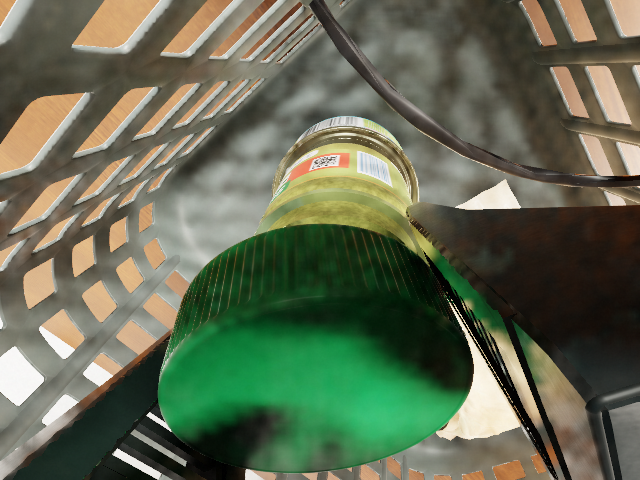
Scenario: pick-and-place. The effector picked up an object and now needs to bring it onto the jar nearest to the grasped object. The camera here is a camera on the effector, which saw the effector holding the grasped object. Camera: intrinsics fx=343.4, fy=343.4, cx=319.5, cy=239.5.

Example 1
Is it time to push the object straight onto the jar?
Not yet. Tilt the object's back end 10° to the left and 5° nearer to the camera, pivoting on its leading end. Move the object 4.6 mm to the right and 8.5 mm further from the camera. Then push it straight on.
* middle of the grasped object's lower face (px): (314, 331)
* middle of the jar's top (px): (334, 294)
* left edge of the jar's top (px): (246, 284)
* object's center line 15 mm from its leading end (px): (319, 385)
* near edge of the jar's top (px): (344, 214)
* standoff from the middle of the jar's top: 26.2 mm
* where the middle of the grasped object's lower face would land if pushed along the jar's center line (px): (322, 272)
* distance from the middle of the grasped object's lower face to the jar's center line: 9.7 mm
